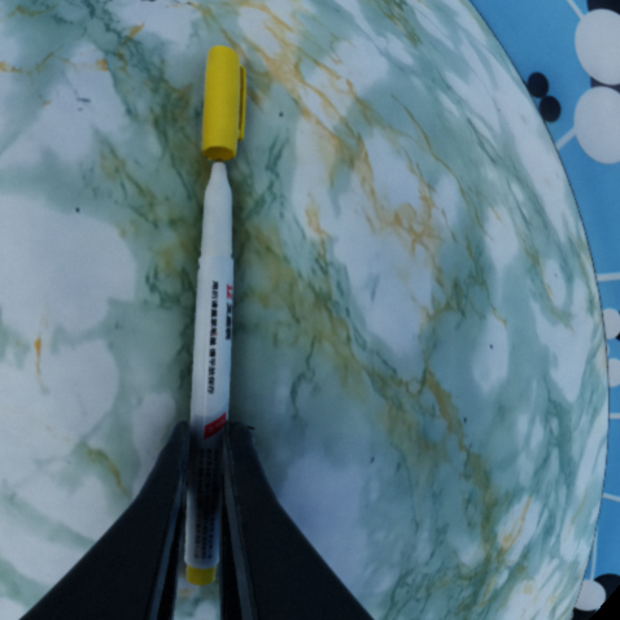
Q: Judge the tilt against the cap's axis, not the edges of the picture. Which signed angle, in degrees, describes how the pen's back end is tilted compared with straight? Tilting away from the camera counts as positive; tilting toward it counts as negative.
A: -2°
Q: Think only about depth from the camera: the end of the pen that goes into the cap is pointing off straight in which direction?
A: Away from the camera
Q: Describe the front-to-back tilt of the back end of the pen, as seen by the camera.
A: Leaning toward the camera
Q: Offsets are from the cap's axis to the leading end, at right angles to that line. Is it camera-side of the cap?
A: No.
